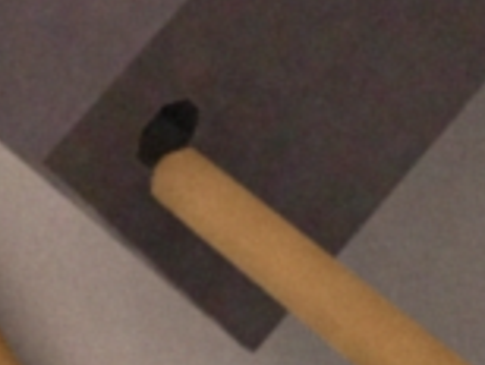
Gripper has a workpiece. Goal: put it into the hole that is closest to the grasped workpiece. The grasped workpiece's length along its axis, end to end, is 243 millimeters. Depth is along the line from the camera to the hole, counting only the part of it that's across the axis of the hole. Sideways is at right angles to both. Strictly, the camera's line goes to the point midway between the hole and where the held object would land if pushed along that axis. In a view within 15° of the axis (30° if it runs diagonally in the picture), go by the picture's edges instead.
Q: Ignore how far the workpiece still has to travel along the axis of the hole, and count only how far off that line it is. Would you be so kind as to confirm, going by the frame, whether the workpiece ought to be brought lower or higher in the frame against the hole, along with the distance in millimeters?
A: Higher, 2 mm

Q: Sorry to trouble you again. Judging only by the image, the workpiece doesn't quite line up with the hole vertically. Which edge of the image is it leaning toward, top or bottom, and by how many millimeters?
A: Bottom, 2 mm

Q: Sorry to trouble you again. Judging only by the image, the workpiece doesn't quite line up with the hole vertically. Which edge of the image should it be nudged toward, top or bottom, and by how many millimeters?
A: Top, 2 mm
